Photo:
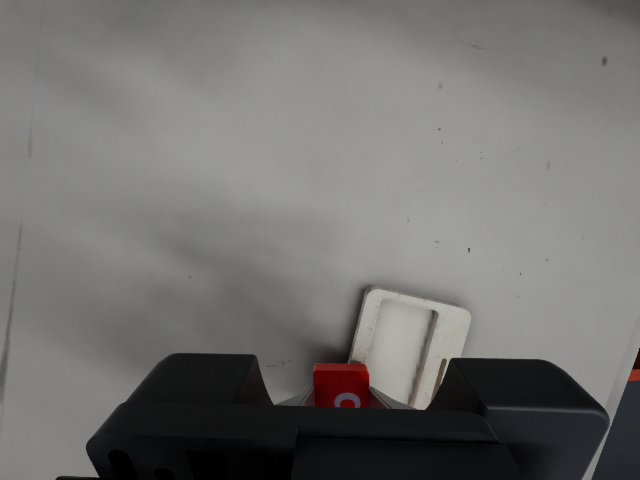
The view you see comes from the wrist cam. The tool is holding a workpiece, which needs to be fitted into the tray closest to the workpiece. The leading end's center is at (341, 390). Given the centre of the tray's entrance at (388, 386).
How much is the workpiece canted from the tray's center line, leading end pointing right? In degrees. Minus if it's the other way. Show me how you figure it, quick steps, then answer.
Leading end at (341, 390)
10 mm back along its center line: (341, 400)
If it were straight, that would be at (341, 402)
The difference has a component of 0.4 px right
At about 1.8 px/mm, that's 0.4 / 1.8 = 0.2 mm
Its back end leans asin(0.2 / 10) = 1° that way, so its leading end points left
Answer: -1

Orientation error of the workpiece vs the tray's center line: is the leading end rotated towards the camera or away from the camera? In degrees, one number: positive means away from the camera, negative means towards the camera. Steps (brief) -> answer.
If it were straight, the workpiece would be seen about 36° from end-on
It's seen about 28° from end-on
Its back end leans 36 - 28 = 8° towards the camera, so its leading end points away from the camera
Answer: 8

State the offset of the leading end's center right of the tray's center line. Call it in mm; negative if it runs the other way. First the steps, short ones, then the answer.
Leading end at (341, 390), tray at (388, 386)
Gap along the axis ≈ 3.4 mm
Pushed straight in, it lands at (341, 386)
Its miss has a component of 47.2 px left
Scale that way ≈ 1.66 px/mm
Offset = 47.2 / 1.66 = 28.4 mm
Answer: -28.4

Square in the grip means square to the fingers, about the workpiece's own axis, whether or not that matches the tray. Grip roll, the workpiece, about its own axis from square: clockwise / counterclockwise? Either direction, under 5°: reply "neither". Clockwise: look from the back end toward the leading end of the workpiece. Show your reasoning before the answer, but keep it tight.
Across its leading end, its midline runs from (314, 390) to (367, 390)
Square in the fingers, that would run from (314, 389) to (367, 391)
So it's rolled about 1° counterclockwise
Answer: neither

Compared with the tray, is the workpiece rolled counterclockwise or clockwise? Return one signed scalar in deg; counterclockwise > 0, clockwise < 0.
14

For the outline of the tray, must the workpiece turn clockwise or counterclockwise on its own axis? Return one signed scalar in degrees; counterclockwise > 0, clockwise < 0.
-14

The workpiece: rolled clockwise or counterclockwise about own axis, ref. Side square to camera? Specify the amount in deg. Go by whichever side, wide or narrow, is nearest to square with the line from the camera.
Clockwise, 1°
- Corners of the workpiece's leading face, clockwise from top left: (314, 363), (367, 363), (368, 418), (315, 417)
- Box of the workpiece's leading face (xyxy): [314, 363, 368, 418]
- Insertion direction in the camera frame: [0.06, -0.08, 0.99]
